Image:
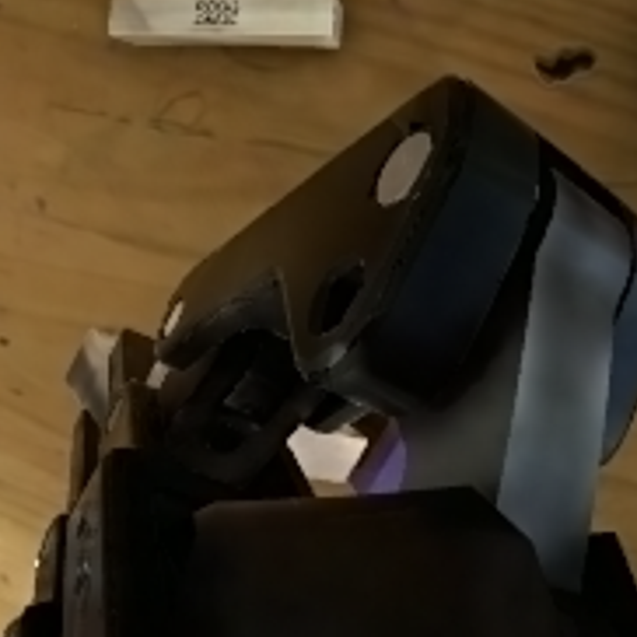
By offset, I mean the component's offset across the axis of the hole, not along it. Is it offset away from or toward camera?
Toward
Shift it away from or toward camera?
Away
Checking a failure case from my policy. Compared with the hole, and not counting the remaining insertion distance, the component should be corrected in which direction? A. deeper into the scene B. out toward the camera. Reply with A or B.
A
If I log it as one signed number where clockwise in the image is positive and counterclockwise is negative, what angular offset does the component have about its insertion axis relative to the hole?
-7°
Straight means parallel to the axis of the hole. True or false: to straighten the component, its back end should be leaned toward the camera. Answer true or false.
false
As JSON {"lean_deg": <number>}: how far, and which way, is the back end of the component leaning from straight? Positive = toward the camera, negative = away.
{"lean_deg": 14}
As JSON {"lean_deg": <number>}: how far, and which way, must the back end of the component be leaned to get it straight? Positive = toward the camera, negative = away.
{"lean_deg": -14}
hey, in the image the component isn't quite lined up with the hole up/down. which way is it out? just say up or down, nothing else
down
